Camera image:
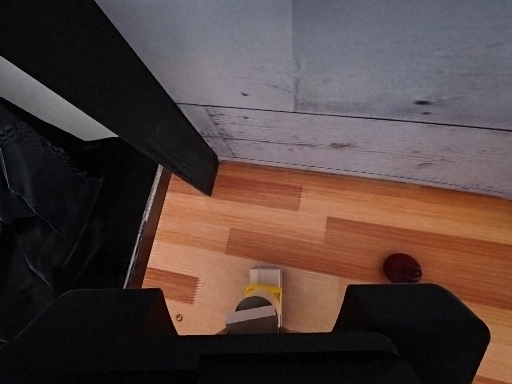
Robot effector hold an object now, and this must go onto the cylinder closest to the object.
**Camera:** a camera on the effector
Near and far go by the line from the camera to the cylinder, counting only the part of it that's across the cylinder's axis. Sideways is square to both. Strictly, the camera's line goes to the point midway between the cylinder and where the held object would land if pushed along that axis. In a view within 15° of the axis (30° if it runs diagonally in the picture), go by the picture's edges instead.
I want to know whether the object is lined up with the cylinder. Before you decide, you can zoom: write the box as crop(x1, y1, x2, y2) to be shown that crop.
crop(180, 274, 290, 384)
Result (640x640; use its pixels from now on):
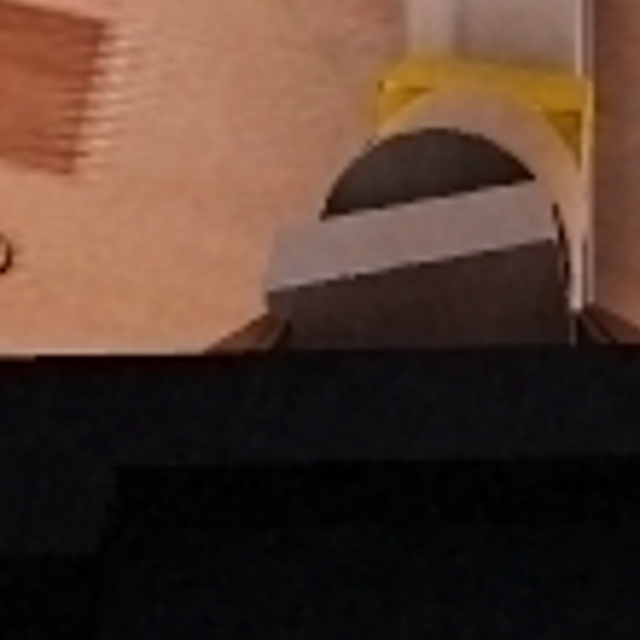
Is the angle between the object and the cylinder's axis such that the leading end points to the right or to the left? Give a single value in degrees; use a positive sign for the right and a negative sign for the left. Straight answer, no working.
-13
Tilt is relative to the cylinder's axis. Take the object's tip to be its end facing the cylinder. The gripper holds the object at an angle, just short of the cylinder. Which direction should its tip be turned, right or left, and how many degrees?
Right, 13 degrees
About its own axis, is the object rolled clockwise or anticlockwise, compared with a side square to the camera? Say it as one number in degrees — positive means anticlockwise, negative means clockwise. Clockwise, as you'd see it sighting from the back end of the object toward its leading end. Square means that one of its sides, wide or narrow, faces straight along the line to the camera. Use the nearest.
+8
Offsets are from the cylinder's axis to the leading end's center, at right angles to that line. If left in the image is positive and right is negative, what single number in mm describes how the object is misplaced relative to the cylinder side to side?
-2.7 mm
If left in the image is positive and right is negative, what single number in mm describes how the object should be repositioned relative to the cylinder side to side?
+2.7 mm
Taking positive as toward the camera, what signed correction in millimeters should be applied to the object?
+4.1 mm
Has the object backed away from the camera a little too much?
Yes
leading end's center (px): (432, 339)
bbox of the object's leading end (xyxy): [273, 177, 592, 505]
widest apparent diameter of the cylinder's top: 296 px
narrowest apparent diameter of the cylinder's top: 264 px
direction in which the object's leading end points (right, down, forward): [-0.02, 0.06, 1.00]
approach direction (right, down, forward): [0.15, 0.23, 0.96]
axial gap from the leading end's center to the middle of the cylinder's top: 8.0 mm
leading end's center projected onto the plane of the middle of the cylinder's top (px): (443, 316)
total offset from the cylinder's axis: 4.9 mm
